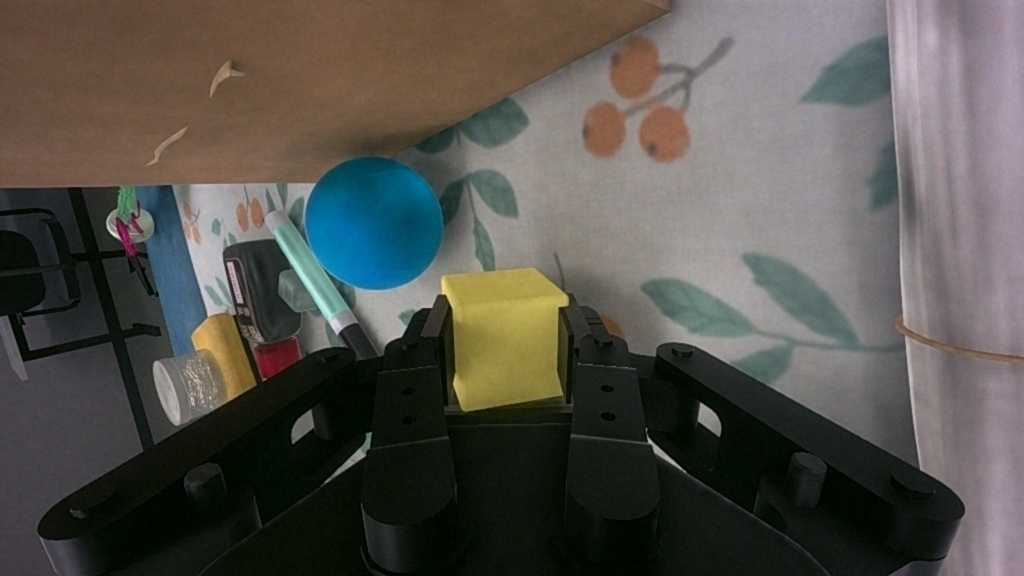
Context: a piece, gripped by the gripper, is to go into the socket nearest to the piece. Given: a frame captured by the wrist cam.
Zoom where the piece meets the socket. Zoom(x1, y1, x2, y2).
zoom(410, 240, 640, 470)
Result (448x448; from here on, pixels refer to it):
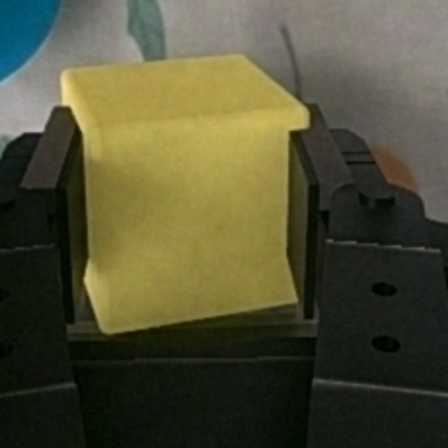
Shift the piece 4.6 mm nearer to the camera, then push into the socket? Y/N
No. That move goes the wrong way. Tilt the piece's tail end 2° further from the camera, pivoting on its leading end. Turn it 12° clockwise, as seen from its tail end. Shift the piece 4.6 mm further from the camera. Then slide it straight in.
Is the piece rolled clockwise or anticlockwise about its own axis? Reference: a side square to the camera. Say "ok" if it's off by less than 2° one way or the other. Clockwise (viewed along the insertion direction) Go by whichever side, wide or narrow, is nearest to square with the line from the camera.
Anticlockwise
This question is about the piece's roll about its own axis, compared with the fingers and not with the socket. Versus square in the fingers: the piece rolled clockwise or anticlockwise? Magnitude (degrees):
Anticlockwise, 15°
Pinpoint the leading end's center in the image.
(180, 270)
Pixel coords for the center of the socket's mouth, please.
(179, 266)
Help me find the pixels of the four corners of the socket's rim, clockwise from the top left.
(82, 228), (264, 222), (298, 312), (71, 321)
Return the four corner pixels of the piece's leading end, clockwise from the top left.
(69, 241), (240, 217), (308, 304), (101, 339)
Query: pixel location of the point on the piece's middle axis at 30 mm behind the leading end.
(178, 118)
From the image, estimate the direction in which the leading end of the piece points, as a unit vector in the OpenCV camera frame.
[0.01, 0.95, 0.30]
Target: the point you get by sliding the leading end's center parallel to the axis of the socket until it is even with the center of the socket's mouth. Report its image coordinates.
(180, 277)
